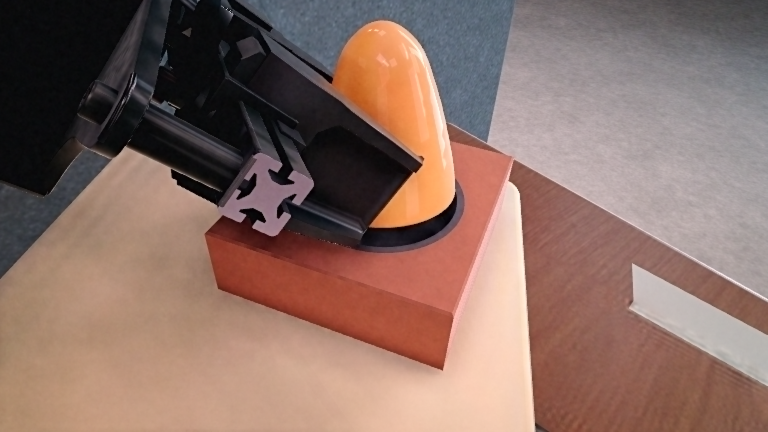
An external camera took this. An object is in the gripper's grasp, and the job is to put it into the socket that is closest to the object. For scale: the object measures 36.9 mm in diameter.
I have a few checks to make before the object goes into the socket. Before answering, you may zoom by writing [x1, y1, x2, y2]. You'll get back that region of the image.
[190, 0, 570, 380]
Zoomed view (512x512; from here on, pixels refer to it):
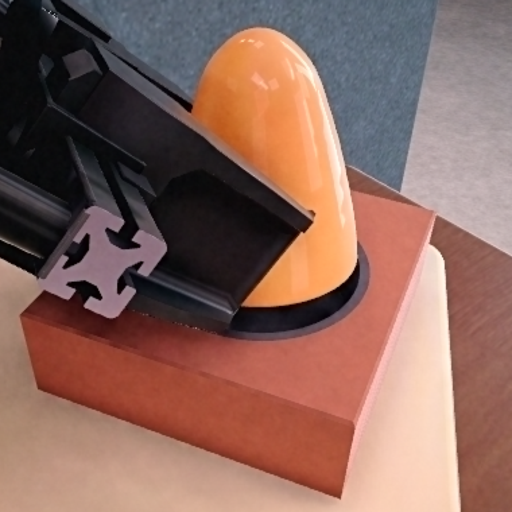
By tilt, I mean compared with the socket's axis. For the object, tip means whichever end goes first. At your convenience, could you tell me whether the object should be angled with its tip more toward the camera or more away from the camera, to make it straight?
Away
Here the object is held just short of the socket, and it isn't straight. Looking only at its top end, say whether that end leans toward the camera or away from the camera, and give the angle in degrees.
Away from the camera, 8°
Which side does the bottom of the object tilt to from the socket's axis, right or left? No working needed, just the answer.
Right
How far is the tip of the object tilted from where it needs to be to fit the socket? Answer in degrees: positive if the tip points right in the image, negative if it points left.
+4°
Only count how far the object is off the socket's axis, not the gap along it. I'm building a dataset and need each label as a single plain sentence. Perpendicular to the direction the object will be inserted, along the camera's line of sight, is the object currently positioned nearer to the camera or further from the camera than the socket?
It is positioned nearer to the camera.
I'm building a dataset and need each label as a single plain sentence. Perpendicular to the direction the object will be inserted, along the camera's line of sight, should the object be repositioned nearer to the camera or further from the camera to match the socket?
It should be repositioned further from the camera.
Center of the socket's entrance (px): (258, 261)
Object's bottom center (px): (264, 262)
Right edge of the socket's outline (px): (359, 266)
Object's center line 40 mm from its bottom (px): (259, 59)
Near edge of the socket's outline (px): (254, 332)
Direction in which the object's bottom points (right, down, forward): [0.02, 0.84, 0.55]
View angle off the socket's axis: 51 deg
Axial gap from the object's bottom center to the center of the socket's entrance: 2.2 mm
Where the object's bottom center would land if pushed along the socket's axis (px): (263, 270)
